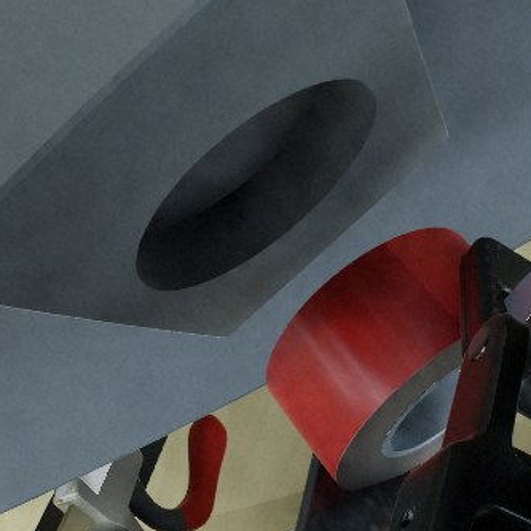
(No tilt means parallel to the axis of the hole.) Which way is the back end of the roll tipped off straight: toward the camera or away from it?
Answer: The back end is tipped toward the camera.
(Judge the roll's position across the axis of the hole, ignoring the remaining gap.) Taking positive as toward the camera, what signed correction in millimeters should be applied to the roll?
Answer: +32.7 mm
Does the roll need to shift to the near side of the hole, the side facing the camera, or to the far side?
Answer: near
